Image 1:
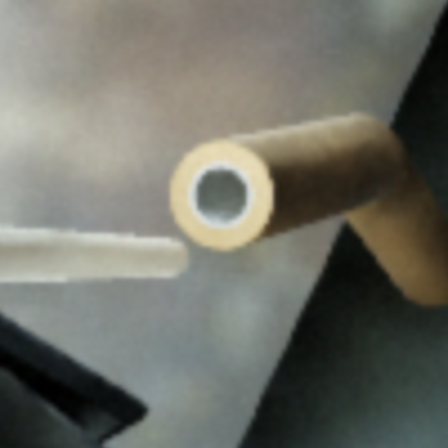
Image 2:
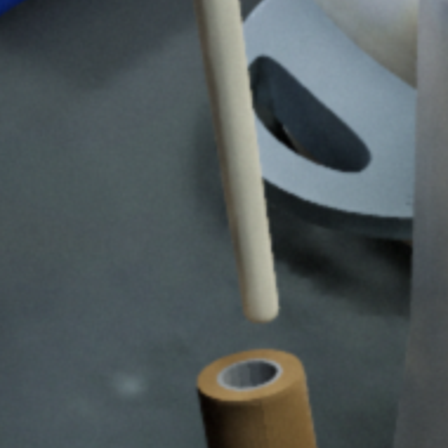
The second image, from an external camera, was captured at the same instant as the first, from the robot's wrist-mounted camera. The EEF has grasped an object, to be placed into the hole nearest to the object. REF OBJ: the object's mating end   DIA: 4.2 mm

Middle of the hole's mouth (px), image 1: (221, 195)
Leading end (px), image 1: (174, 258)
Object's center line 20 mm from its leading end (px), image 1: (108, 256)
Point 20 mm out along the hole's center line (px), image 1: (156, 212)
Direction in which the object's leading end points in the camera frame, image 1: [0.38, -0.01, 0.93]
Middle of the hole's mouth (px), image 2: (249, 374)
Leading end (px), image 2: (262, 317)
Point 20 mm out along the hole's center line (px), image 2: (218, 190)
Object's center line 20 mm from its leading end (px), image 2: (236, 145)
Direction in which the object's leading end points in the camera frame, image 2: [0.14, 0.89, 0.43]
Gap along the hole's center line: 2.6 mm
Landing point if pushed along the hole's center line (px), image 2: (266, 340)
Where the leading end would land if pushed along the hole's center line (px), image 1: (182, 255)
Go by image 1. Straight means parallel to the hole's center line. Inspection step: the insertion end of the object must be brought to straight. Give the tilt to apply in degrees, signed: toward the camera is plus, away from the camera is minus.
3°
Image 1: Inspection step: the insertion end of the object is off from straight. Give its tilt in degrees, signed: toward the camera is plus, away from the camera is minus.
-3°
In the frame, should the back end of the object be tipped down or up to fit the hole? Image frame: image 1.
down
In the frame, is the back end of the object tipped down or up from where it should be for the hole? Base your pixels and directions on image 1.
up
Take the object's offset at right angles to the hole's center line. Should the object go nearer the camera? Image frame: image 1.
Yes
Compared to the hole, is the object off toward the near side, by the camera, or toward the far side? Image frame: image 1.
Toward the far side, 5.6 mm.
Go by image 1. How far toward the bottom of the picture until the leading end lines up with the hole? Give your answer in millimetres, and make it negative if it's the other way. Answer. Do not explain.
-4.7
